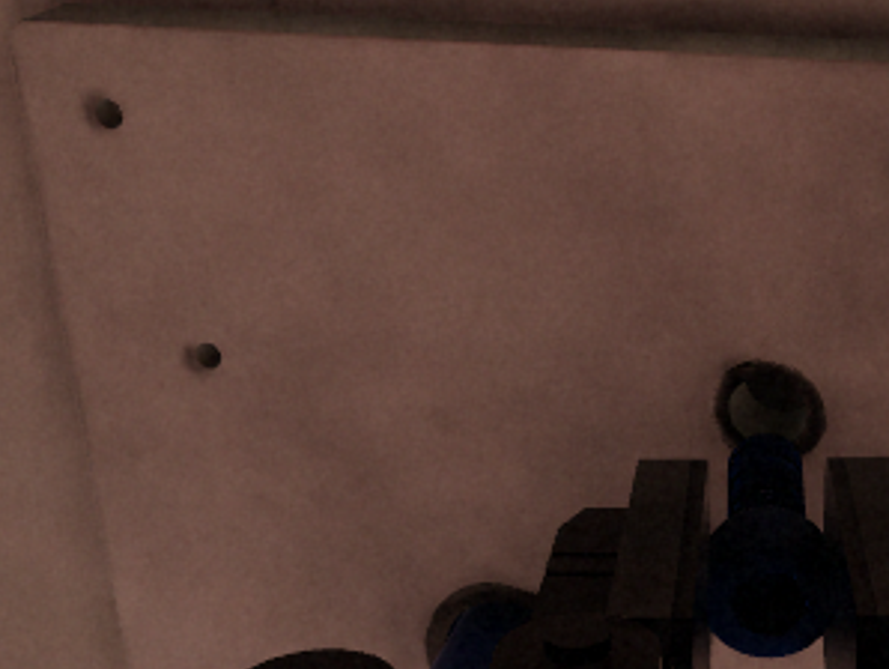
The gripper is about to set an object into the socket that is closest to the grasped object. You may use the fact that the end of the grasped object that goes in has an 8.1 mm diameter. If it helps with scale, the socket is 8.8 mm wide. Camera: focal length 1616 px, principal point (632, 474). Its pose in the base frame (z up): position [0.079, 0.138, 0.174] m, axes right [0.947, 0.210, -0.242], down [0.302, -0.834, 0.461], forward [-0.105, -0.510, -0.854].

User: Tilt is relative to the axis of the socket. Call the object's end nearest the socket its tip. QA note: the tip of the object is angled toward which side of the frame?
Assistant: Left
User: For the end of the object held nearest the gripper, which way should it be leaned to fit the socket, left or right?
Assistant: left
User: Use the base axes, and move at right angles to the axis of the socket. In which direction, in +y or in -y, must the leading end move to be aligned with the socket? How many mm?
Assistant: +y, 3.9 mm
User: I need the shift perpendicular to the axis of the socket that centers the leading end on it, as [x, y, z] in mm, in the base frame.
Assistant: [-1.5, 3.9, 0.0]
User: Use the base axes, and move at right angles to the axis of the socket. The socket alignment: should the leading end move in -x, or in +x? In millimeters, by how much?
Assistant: -x, 1.5 mm
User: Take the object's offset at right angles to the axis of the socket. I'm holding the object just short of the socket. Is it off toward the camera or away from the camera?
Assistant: It's off away from the camera.
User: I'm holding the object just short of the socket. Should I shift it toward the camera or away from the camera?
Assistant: I should shift it toward the camera.
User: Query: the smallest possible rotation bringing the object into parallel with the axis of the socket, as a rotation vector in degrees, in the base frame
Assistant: [2, -10, 0]
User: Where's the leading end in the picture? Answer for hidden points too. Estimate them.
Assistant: (764, 464)
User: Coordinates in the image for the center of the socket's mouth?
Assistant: (767, 413)
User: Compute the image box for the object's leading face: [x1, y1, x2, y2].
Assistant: [727, 431, 801, 496]
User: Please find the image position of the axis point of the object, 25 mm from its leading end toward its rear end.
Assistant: (767, 587)
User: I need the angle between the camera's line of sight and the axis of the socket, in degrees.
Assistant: 27°
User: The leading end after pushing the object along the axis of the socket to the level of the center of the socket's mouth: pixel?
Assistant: (771, 447)
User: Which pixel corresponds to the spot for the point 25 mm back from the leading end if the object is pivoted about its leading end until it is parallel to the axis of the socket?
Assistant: (720, 582)
